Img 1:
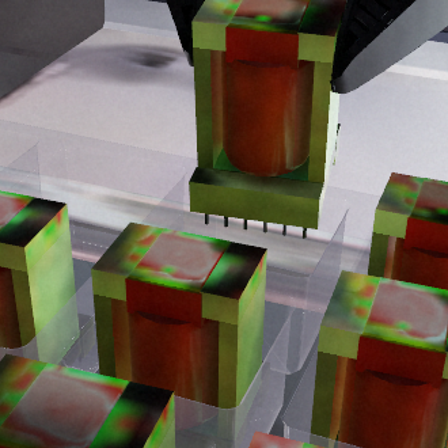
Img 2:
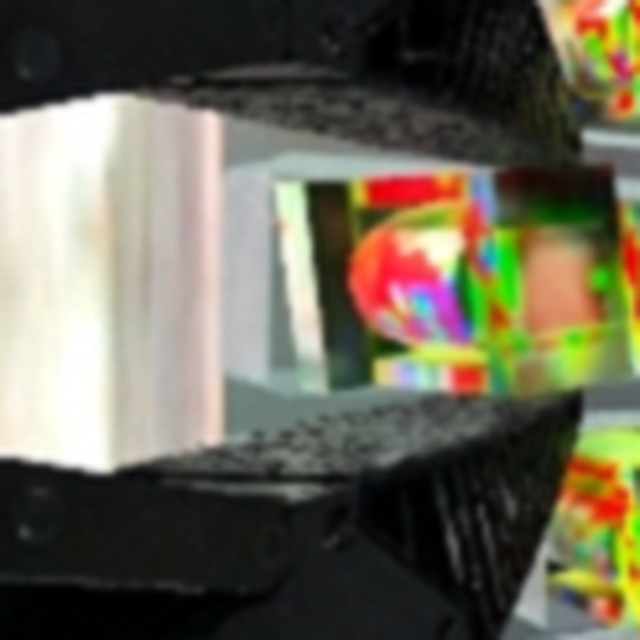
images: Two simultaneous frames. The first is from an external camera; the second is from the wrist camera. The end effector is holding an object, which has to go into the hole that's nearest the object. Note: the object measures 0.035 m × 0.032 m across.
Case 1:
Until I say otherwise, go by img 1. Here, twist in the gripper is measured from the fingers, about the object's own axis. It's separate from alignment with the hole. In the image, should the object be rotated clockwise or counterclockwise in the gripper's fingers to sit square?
clockwise

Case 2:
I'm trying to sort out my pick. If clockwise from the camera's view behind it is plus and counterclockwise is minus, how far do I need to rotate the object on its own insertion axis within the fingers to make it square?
7°

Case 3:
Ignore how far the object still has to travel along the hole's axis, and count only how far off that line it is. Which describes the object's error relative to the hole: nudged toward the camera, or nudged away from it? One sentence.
It's nudged away from the camera.

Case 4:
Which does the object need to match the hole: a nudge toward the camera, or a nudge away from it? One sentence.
It needs a nudge toward the camera.

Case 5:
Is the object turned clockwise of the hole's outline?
No.

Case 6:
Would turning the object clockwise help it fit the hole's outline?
Yes.

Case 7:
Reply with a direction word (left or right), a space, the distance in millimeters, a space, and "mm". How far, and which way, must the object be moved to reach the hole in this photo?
left 2.0 mm

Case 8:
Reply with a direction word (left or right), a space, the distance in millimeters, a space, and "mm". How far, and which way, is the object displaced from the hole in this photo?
right 2.0 mm

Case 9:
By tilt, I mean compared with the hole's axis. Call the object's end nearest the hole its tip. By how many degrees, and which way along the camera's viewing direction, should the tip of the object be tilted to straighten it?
6° toward the camera

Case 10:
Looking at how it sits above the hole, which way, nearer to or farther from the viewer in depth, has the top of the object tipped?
Toward the viewer

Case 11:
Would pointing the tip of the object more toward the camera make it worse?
No
